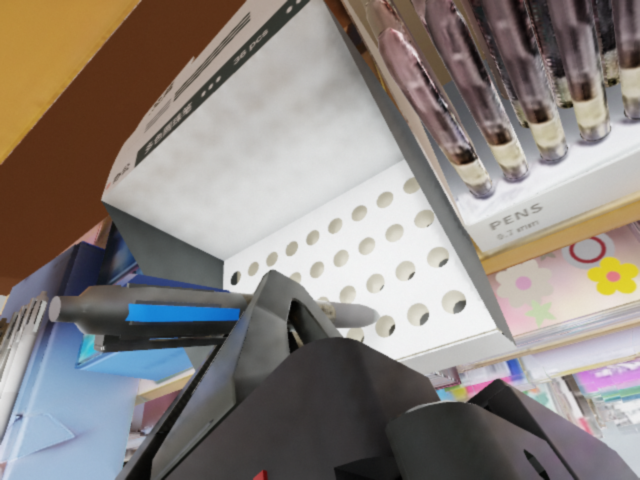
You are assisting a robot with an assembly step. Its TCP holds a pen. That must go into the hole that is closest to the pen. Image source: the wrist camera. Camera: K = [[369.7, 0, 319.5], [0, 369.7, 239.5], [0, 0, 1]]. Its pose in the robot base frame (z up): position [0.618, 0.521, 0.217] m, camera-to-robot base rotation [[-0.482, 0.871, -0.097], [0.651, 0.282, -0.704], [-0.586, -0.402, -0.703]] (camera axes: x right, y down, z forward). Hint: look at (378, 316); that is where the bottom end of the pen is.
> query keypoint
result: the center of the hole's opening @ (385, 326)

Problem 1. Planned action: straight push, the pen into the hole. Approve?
Not yet. Tilt the pen's rear end 11° up in the image and 9° away from the camera, pivoting on its leading end. Move the pen 0.3 cm down in the image. Then guide it straight in.
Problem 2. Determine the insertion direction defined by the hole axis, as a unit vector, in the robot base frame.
[0.00, 0.00, -1.00]
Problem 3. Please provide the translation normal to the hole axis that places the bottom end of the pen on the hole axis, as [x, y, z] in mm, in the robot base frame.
[2.8, -0.8, 0.0]
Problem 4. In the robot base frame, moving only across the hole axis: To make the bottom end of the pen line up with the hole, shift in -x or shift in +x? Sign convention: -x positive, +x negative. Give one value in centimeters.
-0.3
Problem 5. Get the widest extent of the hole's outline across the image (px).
23
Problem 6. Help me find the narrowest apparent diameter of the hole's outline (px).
20
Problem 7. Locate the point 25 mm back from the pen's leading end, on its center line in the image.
(354, 315)
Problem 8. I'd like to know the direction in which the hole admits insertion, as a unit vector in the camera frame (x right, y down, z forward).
[0.59, 0.40, 0.70]
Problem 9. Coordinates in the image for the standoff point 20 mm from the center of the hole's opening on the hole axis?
(366, 316)
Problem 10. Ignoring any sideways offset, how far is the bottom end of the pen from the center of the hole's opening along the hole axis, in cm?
1.2 cm
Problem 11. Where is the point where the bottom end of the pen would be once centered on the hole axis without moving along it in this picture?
(374, 320)
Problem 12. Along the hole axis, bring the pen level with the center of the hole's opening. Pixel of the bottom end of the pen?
(388, 322)
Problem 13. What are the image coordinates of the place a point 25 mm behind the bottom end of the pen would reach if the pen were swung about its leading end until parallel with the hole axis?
(351, 302)
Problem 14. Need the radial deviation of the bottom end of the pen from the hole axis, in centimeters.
0.3
